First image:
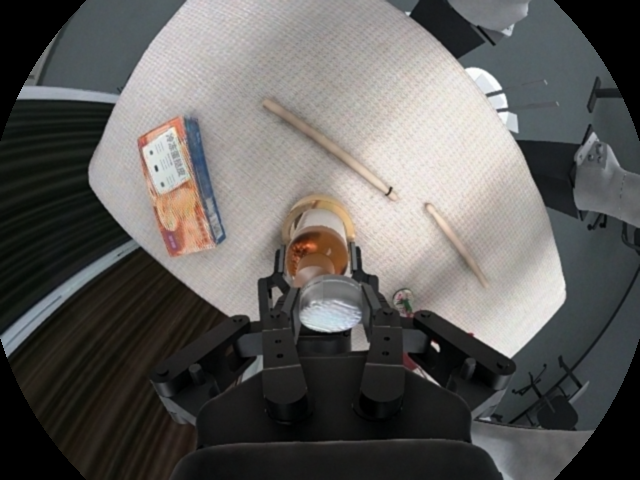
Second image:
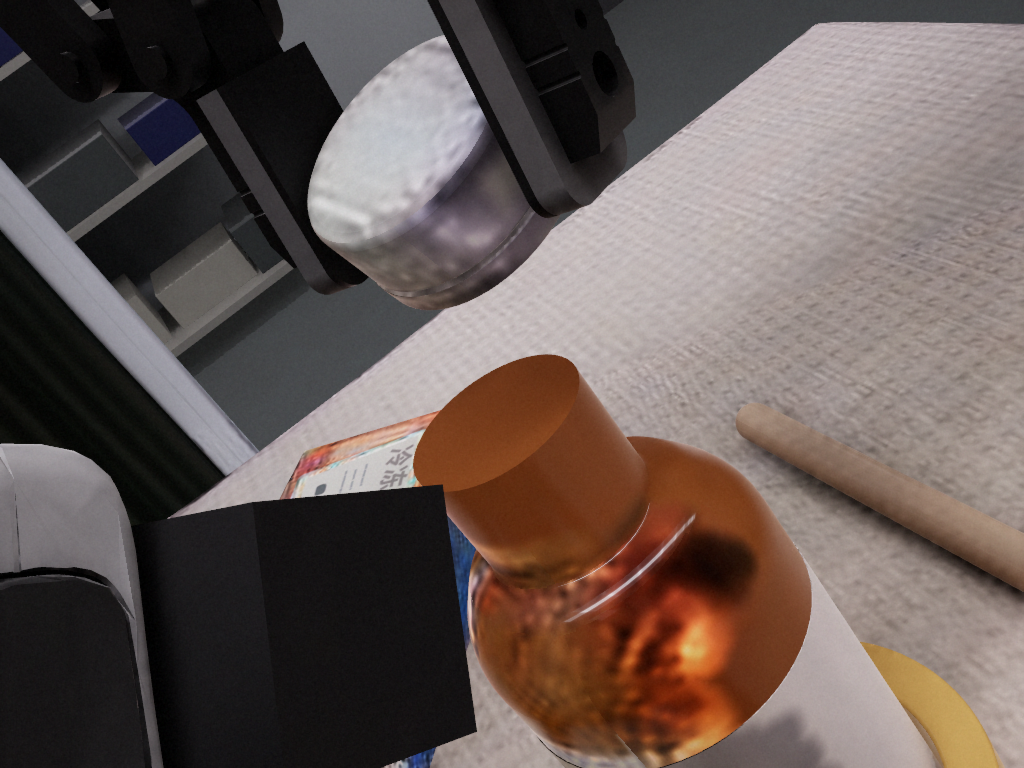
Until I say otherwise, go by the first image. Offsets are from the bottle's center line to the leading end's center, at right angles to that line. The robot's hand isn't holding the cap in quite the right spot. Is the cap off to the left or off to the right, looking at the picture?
It's off to the right.
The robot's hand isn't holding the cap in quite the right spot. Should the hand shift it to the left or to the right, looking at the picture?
It should shift it to the left.
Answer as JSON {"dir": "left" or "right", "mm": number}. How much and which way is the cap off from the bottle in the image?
{"dir": "right", "mm": 12.6}
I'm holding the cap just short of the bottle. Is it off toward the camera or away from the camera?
It's off toward the camera.
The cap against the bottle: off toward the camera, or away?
toward the camera
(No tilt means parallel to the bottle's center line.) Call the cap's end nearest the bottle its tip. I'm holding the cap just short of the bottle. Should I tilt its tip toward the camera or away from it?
Away from the camera.
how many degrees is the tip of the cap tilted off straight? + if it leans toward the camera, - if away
+19°
